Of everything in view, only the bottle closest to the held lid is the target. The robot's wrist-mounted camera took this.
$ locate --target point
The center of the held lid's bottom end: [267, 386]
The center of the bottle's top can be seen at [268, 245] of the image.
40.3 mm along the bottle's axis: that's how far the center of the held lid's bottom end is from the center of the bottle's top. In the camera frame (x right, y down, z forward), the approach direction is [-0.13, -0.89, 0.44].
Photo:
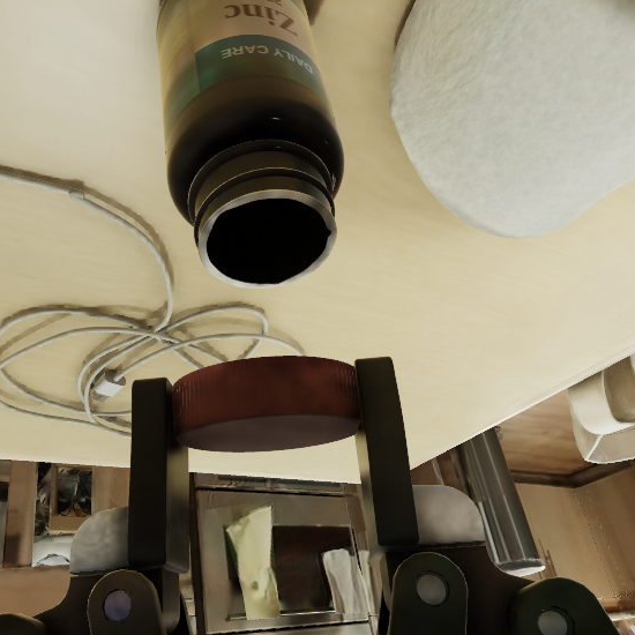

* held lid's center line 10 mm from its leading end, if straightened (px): [273, 428]
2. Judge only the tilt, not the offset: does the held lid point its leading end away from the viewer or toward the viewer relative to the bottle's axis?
toward
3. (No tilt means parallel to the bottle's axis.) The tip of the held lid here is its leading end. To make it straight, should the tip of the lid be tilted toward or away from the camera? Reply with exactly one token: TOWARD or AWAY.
AWAY
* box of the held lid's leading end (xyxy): [171, 355, 362, 409]
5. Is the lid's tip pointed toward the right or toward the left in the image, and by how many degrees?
Toward the right, 4°
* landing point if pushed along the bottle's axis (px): [245, 243]
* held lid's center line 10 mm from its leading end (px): [270, 431]
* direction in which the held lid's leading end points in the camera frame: [-0.07, -0.97, 0.24]
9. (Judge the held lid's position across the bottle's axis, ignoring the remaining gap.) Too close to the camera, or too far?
Too close.
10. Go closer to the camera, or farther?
Farther.
